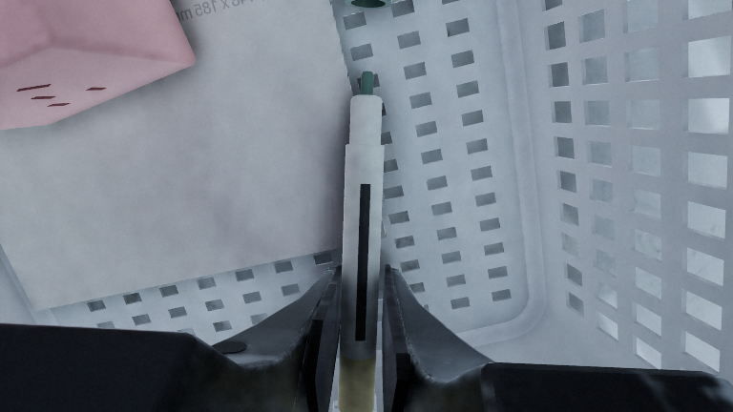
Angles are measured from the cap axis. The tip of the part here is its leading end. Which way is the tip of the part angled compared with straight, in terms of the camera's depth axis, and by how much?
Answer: Away from the camera, 8°

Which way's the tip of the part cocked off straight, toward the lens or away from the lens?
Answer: Away

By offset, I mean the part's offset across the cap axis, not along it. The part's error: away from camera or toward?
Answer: Away from the camera.

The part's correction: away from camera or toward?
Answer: Toward the camera.

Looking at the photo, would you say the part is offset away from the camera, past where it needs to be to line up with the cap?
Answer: Yes
